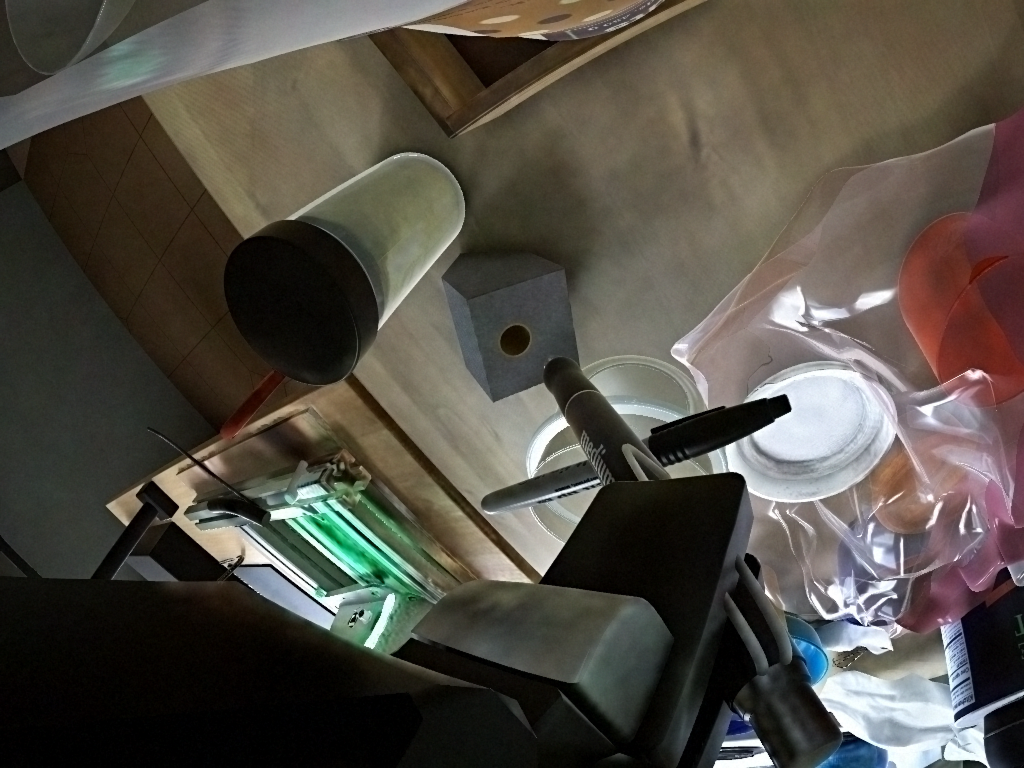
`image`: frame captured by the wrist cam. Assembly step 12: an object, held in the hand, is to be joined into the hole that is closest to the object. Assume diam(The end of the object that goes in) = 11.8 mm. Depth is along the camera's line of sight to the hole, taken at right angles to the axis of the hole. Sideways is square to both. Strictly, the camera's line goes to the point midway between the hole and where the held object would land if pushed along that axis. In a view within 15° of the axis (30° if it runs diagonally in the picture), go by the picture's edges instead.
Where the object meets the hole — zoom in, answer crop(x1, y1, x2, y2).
crop(490, 260, 650, 420)
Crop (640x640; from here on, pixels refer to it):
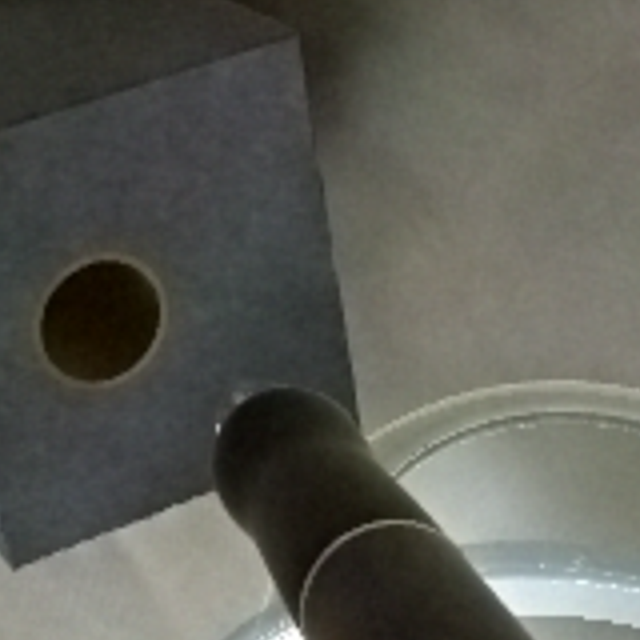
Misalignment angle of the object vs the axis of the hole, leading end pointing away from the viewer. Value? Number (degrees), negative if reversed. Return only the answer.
+18
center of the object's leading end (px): (241, 396)
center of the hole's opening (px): (101, 322)
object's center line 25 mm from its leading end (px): (299, 479)
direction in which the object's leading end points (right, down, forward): [-0.10, -0.29, 0.95]
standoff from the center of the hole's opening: 25.4 mm
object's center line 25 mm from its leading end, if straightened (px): (384, 517)
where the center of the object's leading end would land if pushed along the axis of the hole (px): (126, 300)
